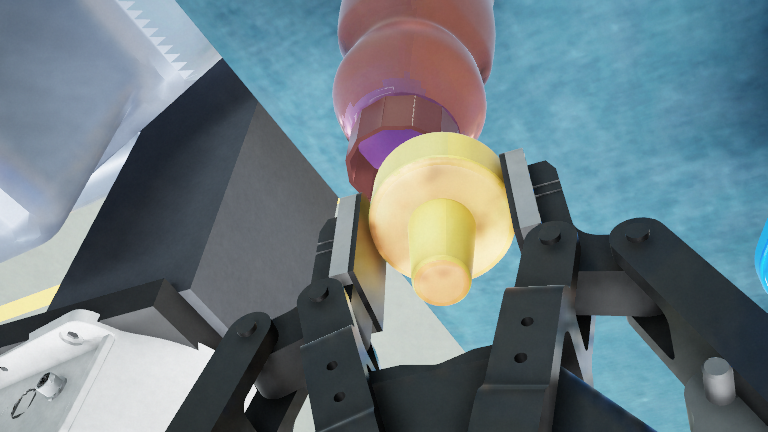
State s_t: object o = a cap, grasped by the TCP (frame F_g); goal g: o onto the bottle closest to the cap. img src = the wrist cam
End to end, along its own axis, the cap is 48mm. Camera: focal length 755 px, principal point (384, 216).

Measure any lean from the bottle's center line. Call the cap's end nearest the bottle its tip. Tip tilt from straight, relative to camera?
15° away from the camera.
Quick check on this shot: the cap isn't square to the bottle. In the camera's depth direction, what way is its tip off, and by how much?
Away from the camera, 15°
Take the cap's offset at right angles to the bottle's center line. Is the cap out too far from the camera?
No
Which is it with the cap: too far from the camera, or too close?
Too close to the camera, 1 mm.
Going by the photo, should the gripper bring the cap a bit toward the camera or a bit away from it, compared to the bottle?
A bit away from the camera, 1 mm.
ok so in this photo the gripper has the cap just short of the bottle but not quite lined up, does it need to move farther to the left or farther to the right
farther to the left
